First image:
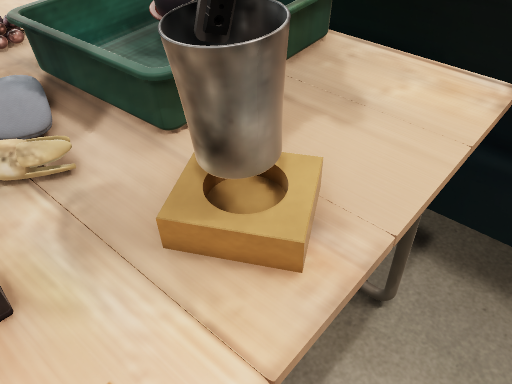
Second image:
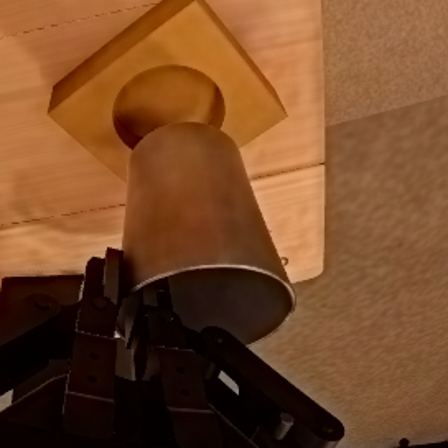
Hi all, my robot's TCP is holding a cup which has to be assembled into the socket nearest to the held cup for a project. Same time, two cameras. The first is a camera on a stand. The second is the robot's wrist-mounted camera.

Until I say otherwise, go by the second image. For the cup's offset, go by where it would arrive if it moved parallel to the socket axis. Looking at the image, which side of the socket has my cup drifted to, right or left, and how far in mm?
Right, 4.1 mm
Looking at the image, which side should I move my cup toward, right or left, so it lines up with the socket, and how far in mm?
Left, 4.1 mm
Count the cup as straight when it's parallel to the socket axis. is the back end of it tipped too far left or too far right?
left
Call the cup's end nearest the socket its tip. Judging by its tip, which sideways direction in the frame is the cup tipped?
Right
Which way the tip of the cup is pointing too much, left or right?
It points too much to the right.
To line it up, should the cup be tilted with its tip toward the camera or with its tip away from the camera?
Tilt it 2° with its tip away from the camera.
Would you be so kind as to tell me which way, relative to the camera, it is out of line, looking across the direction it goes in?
Away from the camera
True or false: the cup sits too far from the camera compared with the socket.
True
